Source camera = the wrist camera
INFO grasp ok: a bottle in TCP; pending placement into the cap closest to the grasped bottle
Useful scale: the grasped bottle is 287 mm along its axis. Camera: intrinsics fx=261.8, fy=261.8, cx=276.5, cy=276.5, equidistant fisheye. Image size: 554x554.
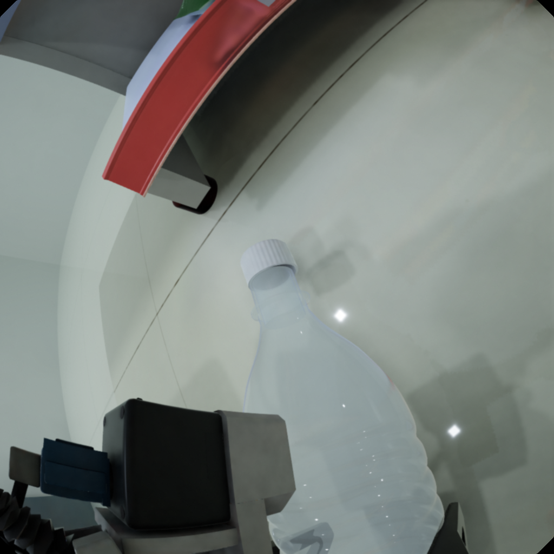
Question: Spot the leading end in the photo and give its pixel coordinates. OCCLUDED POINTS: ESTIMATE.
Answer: (271, 279)
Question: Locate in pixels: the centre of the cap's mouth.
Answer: (273, 278)
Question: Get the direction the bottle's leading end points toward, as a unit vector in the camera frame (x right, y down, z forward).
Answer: [-0.30, -0.83, 0.48]
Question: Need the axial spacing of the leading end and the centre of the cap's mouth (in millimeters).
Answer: 1.9 mm
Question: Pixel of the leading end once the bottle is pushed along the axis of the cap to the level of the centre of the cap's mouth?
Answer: (270, 276)
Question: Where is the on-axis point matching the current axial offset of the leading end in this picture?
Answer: (274, 281)
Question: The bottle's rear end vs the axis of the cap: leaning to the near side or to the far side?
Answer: near side
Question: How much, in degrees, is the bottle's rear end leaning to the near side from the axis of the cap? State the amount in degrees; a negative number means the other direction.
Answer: 3
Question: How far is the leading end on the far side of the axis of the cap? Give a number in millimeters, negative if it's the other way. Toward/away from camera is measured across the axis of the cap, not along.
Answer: -3.6
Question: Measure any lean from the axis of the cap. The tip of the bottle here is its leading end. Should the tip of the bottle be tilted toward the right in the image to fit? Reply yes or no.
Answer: no
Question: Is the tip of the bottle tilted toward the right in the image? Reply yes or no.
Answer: yes
